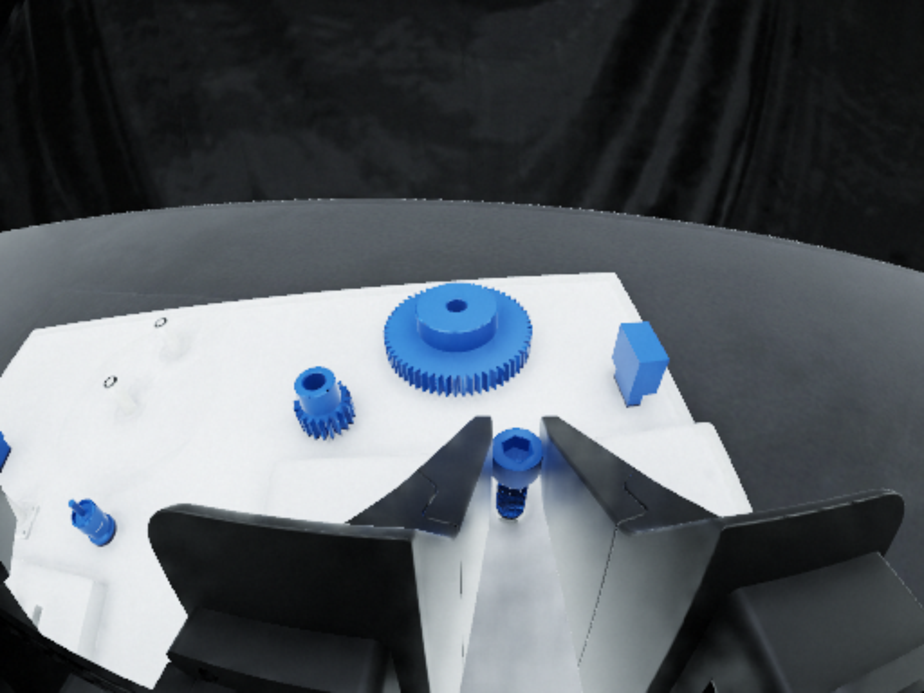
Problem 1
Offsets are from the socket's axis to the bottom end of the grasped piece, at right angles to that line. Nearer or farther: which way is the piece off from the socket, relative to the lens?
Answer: Nearer

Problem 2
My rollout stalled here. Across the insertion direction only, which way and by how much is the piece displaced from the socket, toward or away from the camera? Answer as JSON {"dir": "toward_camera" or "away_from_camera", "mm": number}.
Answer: {"dir": "toward_camera", "mm": 2.1}
